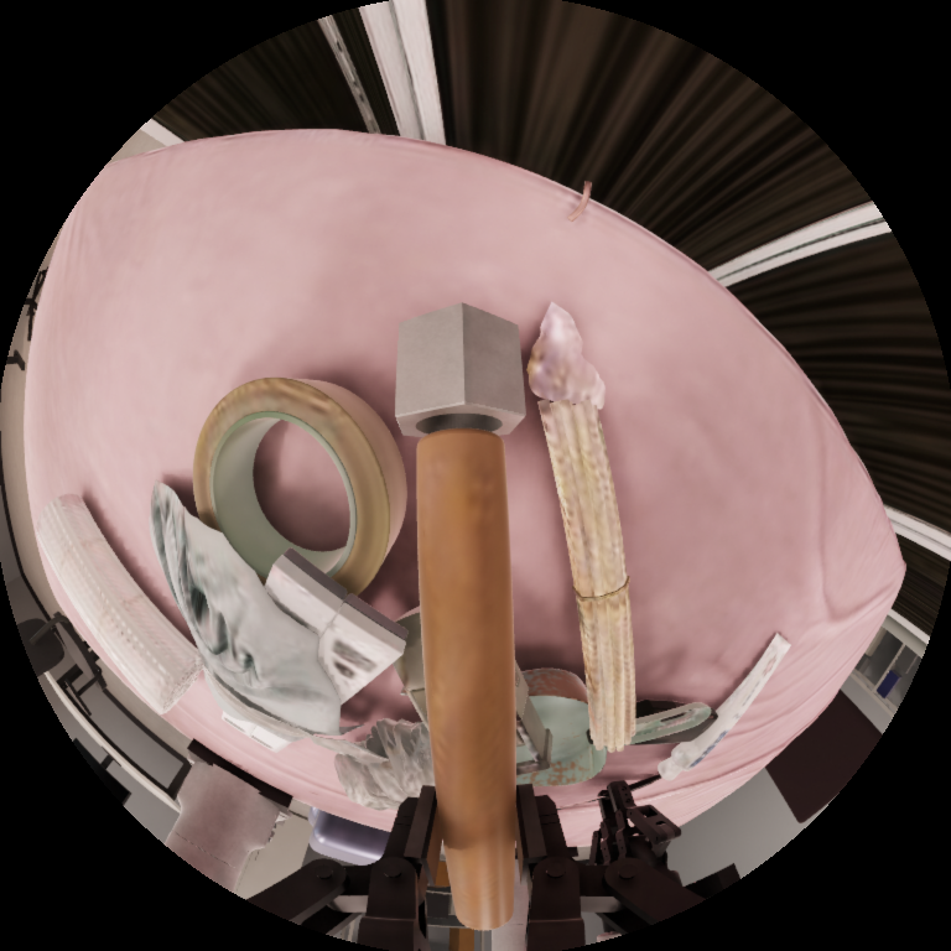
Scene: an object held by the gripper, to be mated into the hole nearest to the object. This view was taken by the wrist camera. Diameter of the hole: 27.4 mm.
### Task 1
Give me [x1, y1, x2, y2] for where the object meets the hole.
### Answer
[260, 300, 680, 720]
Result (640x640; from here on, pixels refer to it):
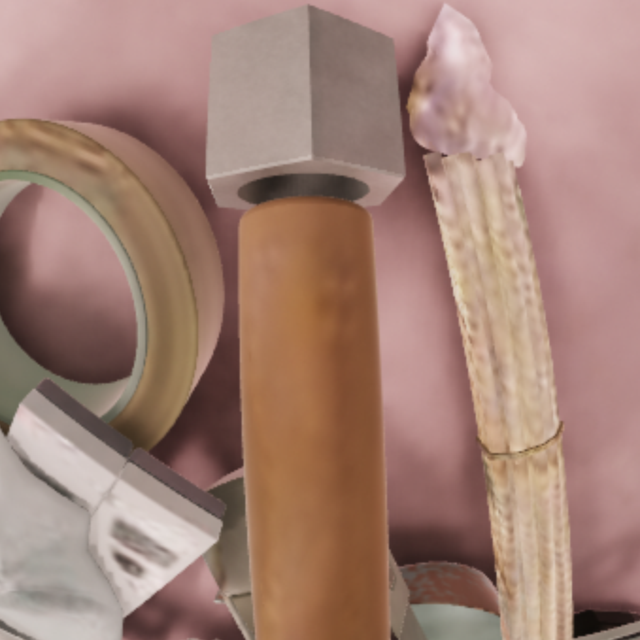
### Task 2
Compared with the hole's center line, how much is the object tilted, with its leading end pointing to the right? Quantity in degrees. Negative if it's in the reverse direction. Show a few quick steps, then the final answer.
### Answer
Leading end at (305, 216)
50 mm back along its center line: (314, 471)
If it were straight, that would be at (314, 465)
The difference has a component of 0.2 px to the right
At about 5.16 px/mm, that's 0.2 / 5.16 = 0.0 mm
Its tail end leans asin(0.0 / 50) = 0° that way
So: 0
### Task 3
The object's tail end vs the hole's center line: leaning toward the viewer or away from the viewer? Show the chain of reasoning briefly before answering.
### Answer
Leading end at (305, 216)
50 mm back along its center line: (314, 471)
If it were straight, that would be at (314, 465)
The difference has a component of 7.2 px toward the viewer
At about 1.38 px/mm, that's 7.2 / 1.38 = 5.2 mm
Its tail end leans asin(5.2 / 50) = 6° that way, so its leading end points away from the viewer
So: toward
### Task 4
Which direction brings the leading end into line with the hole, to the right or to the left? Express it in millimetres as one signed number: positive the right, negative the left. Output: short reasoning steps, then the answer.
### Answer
Leading end at (305, 216), hole at (303, 192)
Gap along the axis ≈ 5.5 mm
Pushed straight in, it lands at (305, 190)
Its miss has a component of 1.7 px to the right
Scale that way ≈ 4.88 px/mm
Offset = 1.7 / 4.88 = 0.3 mm
So: -0.3
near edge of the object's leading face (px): (305, 192)
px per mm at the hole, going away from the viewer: 1.3
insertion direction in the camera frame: [-0.04, -0.99, 0.12]
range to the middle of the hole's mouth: 10.5 cm
